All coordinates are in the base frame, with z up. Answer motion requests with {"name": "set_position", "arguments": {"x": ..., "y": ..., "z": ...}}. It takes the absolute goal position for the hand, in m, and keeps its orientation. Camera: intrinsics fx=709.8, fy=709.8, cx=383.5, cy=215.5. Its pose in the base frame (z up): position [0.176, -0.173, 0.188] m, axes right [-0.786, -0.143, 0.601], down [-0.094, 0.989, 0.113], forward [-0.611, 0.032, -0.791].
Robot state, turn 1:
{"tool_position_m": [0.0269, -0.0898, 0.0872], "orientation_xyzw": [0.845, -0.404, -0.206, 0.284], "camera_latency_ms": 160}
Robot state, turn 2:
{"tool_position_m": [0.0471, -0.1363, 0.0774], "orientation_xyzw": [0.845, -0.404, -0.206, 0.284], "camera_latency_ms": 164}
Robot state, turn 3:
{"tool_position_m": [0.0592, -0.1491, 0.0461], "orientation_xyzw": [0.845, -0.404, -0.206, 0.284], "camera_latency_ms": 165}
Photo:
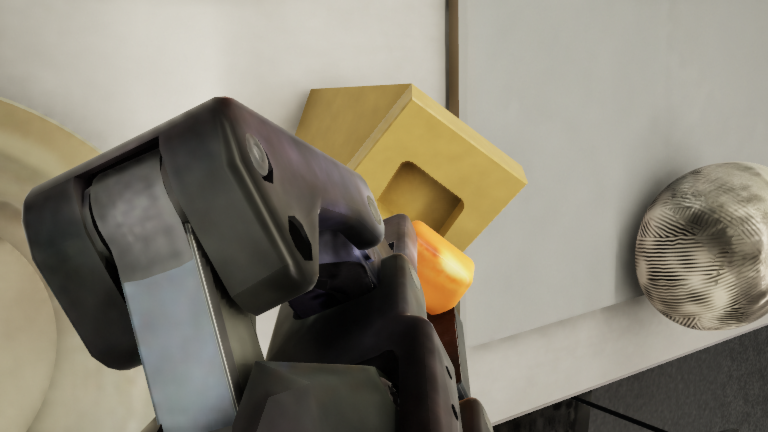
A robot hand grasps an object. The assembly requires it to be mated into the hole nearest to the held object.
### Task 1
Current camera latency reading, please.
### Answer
165 ms
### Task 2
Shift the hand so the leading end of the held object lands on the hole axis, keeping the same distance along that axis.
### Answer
{"name": "set_position", "arguments": {"x": 0.0610, "y": -0.1488, "z": 0.0446}}
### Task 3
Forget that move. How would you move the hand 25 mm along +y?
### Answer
{"name": "set_position", "arguments": {"x": 0.0592, "y": -0.1241, "z": 0.0461}}
